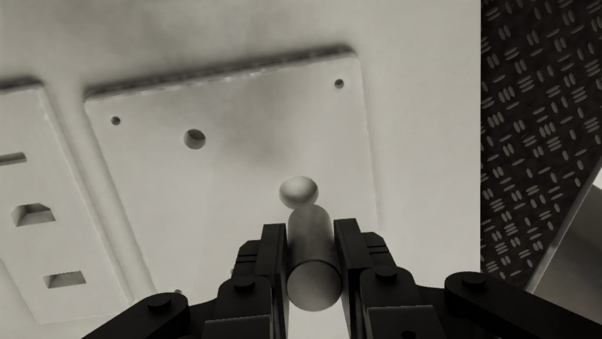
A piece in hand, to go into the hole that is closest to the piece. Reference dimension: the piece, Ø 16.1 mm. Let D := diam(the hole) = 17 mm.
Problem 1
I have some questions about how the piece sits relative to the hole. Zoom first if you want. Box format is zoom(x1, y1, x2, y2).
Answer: zoom(220, 49, 510, 339)
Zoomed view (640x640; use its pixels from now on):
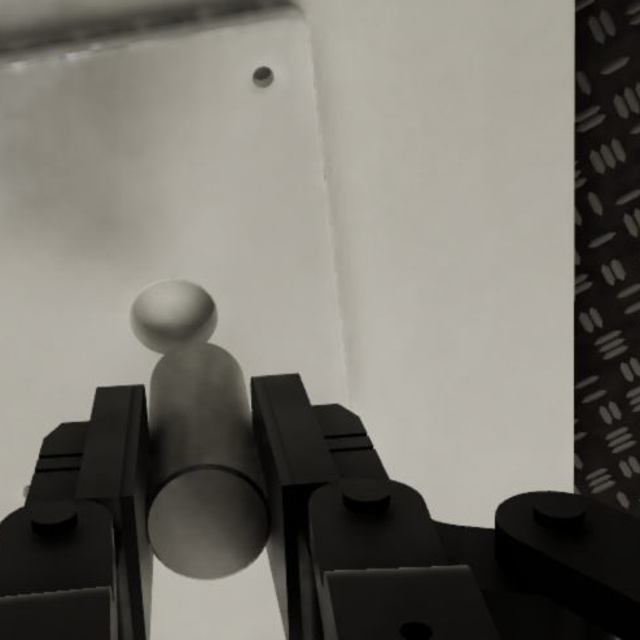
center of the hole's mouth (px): [173, 317]
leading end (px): [197, 385]
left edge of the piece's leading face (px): [150, 387]
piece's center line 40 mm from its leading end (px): [205, 491]
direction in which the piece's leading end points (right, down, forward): [-0.01, -0.25, 0.97]
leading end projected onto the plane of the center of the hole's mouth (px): [193, 298]
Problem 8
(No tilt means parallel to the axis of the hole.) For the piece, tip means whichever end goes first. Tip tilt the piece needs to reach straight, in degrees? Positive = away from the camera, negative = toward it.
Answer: -13°
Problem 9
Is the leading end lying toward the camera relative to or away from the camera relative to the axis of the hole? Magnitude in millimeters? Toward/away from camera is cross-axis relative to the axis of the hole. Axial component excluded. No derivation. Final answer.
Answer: toward, 4.2 mm
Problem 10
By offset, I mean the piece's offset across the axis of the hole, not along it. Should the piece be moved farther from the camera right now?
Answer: Yes
